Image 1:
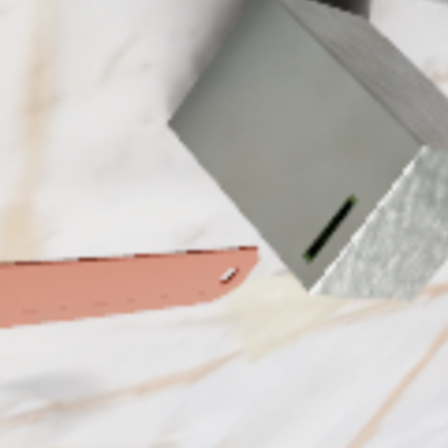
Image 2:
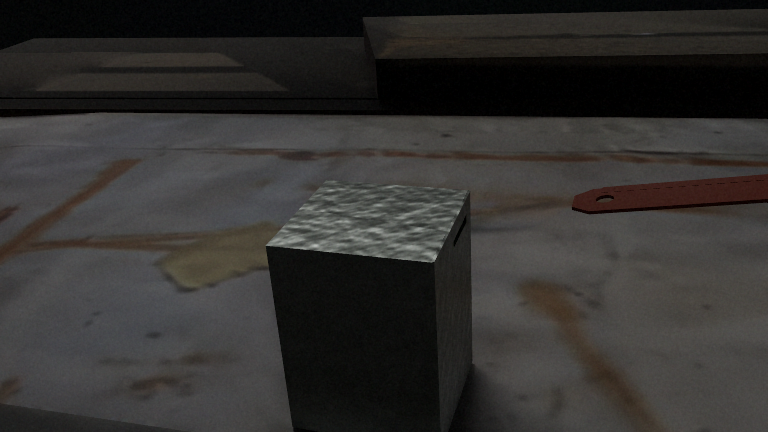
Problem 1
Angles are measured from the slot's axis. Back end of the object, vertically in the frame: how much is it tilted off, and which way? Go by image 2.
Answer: 8°, up
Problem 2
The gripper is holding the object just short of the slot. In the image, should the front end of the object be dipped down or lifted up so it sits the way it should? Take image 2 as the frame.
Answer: up
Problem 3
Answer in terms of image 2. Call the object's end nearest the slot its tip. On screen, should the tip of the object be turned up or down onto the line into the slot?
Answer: up
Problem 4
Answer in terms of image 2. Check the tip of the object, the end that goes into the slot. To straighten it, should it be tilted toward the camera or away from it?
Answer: Toward the camera
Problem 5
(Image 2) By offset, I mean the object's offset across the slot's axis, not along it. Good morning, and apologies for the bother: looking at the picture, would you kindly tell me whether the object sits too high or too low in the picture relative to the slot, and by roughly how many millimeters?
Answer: Too high, by 8.7 mm
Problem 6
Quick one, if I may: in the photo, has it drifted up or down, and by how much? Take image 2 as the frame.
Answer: Up, 8.7 mm
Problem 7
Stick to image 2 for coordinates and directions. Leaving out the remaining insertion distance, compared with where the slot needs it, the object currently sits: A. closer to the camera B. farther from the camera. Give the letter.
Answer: B
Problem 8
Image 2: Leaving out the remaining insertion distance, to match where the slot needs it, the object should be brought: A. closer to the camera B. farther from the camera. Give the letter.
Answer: A
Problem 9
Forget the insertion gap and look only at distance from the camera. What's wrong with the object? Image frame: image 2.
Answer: Too far from the camera.
